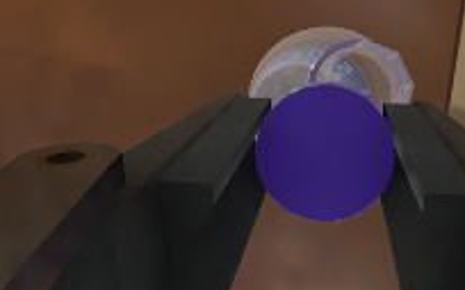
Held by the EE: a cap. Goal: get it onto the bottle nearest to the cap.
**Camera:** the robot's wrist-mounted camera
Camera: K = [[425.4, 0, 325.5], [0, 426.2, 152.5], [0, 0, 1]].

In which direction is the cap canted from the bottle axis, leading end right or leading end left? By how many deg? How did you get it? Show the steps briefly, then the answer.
Leading end at (325, 147)
10 mm back along its center line: (324, 154)
If it were straight, that would be at (333, 149)
The difference has a component of 8.7 px left
At about 4.28 px/mm, that's 8.7 / 4.28 = 2.0 mm
Its back end leans asin(2.0 / 10) = 12° that way, so its leading end points right
Answer: right, 12°
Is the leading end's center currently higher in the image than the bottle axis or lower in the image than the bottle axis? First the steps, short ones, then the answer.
Leading end at (325, 147), bottle at (368, 89)
Gap along the axis ≈ 10.3 mm
Pushed straight on, it lands at (318, 146)
Its miss has a component of 57.1 px down in the image
Scale that way ≈ 3.61 px/mm
Offset = 57.1 / 3.61 = 15.8 mm
Answer: lower
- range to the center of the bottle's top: 12.1 cm
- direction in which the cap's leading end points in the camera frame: [0.02, -0.18, 0.98]
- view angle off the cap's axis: 10°
